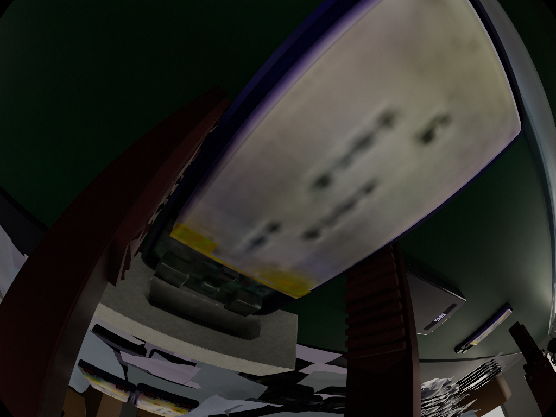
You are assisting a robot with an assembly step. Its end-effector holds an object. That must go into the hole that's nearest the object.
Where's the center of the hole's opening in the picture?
(204, 312)

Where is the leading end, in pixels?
(204, 288)

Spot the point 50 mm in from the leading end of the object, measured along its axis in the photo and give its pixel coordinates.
(272, 232)

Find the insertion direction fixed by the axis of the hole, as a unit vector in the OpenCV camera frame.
[-0.50, 0.63, 0.59]

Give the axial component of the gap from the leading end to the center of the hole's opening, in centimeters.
1.8 cm

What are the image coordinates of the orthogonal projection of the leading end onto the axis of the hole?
(214, 301)

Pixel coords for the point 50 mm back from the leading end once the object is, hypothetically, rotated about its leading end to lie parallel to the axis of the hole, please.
(248, 226)

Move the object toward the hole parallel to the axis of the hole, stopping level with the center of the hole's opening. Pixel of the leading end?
(195, 300)

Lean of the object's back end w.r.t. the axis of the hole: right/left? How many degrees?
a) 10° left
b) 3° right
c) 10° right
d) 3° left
c

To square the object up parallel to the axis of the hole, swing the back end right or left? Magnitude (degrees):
Left, 10°

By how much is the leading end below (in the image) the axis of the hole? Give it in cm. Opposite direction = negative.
-0.5

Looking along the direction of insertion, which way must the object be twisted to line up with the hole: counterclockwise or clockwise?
clockwise

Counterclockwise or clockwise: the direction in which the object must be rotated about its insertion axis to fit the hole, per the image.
clockwise
